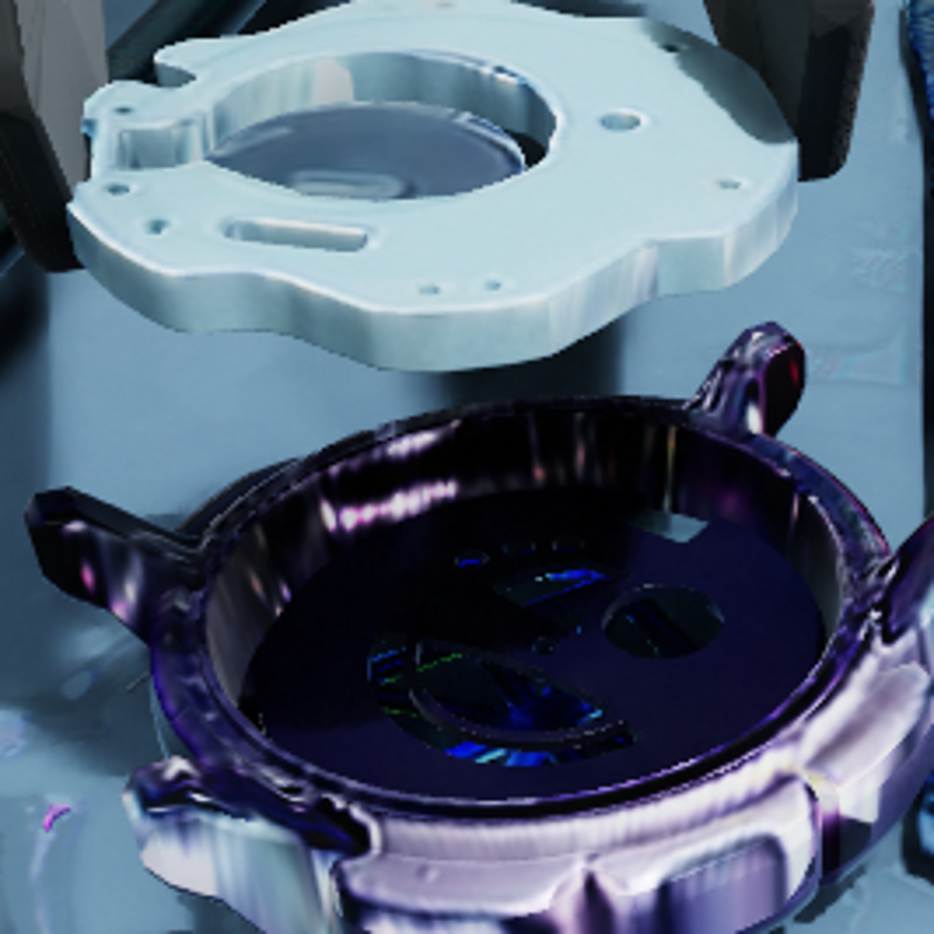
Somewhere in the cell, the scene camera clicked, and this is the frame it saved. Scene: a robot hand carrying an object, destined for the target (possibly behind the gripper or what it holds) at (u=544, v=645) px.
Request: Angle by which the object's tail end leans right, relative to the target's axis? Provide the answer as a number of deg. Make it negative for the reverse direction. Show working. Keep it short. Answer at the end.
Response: Lower end at [442, 183]
10 mm back along its center line: [424, 4]
If it were straight, that would be at [419, 2]
The difference has a component of 5.2 px right
At about 19.42 px/mm, that's 5.2 / 19.42 = 0.3 mm
Its tail end leans asin(0.3 / 10) = 2° that way, so its lower end points left
So: 2

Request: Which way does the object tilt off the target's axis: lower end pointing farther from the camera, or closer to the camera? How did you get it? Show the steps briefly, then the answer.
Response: If it were straight, the object would be seen about 66° from end-on
It's seen about 64° from end-on
Its tail end leans 66 - 64 = 2° closer to the camera, so its lower end points farther from the camera
So: Farther
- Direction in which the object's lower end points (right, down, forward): [-0.03, 0.75, 0.66]
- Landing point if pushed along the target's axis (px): [501, 637]
